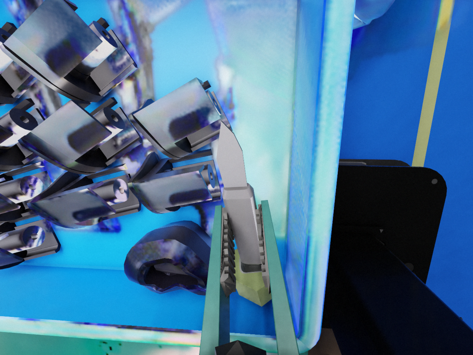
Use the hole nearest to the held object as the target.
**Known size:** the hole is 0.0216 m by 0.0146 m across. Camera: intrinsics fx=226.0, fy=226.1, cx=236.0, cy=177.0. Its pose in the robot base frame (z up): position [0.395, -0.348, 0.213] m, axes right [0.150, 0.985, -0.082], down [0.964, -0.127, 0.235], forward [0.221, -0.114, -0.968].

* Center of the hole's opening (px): x=254, y=262
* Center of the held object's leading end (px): x=253, y=259
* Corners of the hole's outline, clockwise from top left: x=240, y=254, x=267, y=252, x=269, y=270, x=241, y=272
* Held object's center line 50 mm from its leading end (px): x=243, y=216
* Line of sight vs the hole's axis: 25.6 degrees
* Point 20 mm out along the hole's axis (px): x=251, y=249
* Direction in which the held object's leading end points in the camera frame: [0.17, 0.77, 0.62]
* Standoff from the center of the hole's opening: 3.8 mm
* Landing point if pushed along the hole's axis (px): x=254, y=261
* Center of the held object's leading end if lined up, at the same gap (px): x=253, y=260

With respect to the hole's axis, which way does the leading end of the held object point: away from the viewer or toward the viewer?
Toward

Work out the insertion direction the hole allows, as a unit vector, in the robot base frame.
[0.86, 0.00, -0.51]

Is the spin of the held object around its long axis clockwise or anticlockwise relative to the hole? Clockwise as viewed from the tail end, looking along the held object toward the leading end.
Clockwise

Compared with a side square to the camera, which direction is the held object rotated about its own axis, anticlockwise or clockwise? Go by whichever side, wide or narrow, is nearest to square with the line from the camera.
Clockwise

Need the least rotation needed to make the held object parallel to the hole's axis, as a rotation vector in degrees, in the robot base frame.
[0, 5, 0]

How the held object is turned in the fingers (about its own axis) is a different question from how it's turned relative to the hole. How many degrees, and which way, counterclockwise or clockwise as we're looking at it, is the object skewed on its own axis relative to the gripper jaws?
5.9 degrees clockwise
